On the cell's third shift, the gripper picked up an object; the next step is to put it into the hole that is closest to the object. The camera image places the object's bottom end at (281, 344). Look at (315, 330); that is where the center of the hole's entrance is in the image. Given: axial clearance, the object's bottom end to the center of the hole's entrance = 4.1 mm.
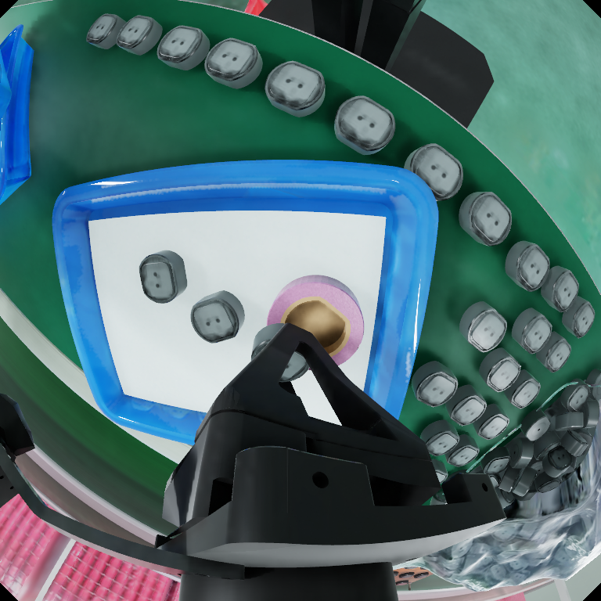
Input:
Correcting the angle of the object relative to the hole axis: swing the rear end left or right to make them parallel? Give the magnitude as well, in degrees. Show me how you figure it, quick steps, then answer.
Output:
Leading end at (281, 344)
10 mm back along its center line: (281, 358)
If it were straight, that would be at (278, 355)
The difference has a component of 3.2 px right
At about 2.14 px/mm, that's 3.2 / 2.14 = 1.5 mm
Its rear end leans asin(1.5 / 10) = 9° that way, so its leading end points left
=> Left, 9 degrees

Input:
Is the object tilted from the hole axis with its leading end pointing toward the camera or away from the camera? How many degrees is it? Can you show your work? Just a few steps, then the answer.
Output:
If it were straight, the object would be seen about 30° from end-on
It's seen about 39° from end-on
Its rear end leans 39 - 30 = 9° away from the camera, so its leading end points toward the camera
=> Toward, 9 degrees

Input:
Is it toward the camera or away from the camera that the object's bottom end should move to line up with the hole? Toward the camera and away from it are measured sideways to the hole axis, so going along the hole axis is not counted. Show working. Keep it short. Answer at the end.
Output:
Leading end at (281, 344), hole at (315, 330)
Gap along the axis ≈ 4.1 mm
Pushed straight in, it lands at (282, 341)
Its miss has a component of 17.5 px away from the camera
Scale that way ≈ 1.77 px/mm
Offset = 17.5 / 1.77 = 9.9 mm
=> Toward
